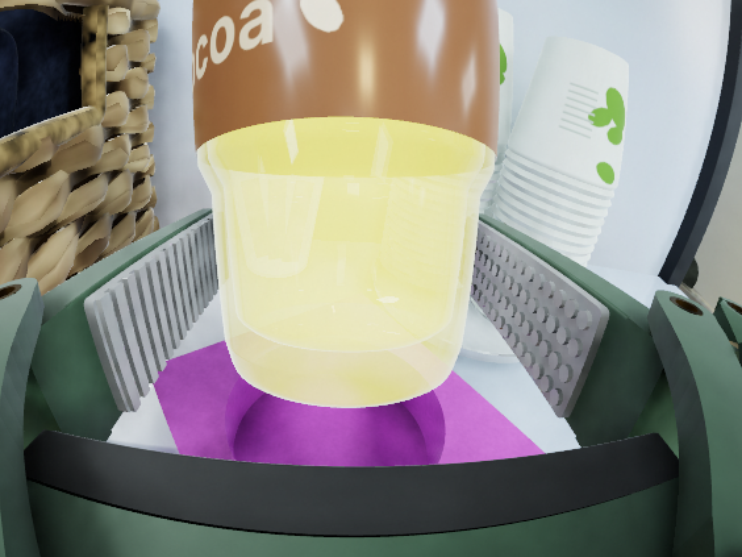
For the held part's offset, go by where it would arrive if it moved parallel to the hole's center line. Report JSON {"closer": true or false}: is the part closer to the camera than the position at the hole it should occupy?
{"closer": false}
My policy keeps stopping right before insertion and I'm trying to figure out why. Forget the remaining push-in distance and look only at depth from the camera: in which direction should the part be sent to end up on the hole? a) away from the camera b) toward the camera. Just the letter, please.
b
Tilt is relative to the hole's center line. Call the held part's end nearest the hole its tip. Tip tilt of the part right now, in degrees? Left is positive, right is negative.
-6°
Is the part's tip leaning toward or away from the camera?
It's leaning toward the camera.
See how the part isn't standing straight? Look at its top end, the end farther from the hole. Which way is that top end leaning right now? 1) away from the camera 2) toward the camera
1
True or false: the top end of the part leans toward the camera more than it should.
False
